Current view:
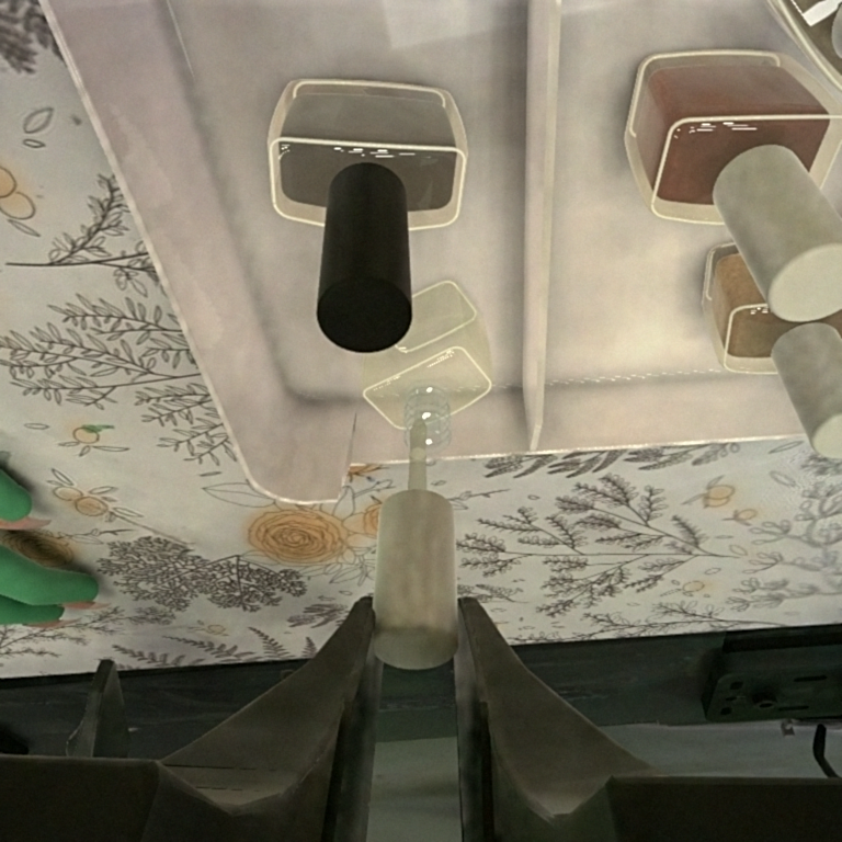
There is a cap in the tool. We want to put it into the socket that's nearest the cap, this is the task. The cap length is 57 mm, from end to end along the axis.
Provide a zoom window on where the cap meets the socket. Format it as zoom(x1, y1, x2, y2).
zoom(320, 380, 540, 600)
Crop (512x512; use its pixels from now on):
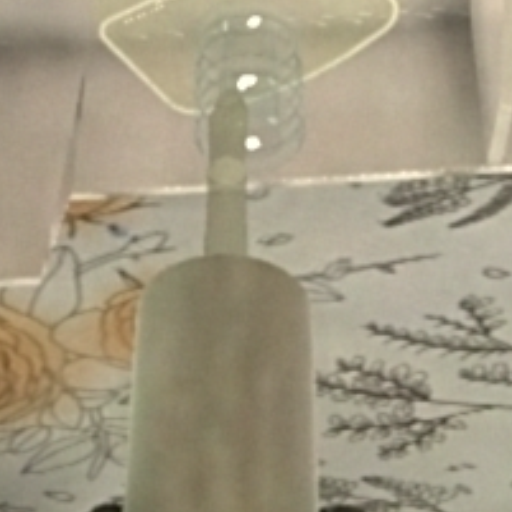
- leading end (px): (228, 97)
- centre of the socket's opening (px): (250, 141)
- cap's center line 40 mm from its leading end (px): (222, 434)
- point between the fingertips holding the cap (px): (220, 483)
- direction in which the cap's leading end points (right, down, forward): [0.01, -0.69, 0.73]

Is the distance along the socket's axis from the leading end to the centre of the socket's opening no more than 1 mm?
yes
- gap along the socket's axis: 0 mm
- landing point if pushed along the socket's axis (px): (228, 94)

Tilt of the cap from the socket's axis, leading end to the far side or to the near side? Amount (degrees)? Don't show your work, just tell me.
far side, 4 deg

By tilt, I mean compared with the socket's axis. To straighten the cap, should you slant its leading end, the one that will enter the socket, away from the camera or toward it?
toward

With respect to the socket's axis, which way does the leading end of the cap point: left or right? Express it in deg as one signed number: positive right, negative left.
1

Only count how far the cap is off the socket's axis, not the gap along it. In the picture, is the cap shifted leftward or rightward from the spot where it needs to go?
It's shifted leftward.

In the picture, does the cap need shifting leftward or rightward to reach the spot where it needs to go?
It needs shifting rightward.

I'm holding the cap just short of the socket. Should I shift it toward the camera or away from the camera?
I should shift it away from the camera.

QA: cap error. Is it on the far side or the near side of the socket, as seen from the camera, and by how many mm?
Near side, 7 mm
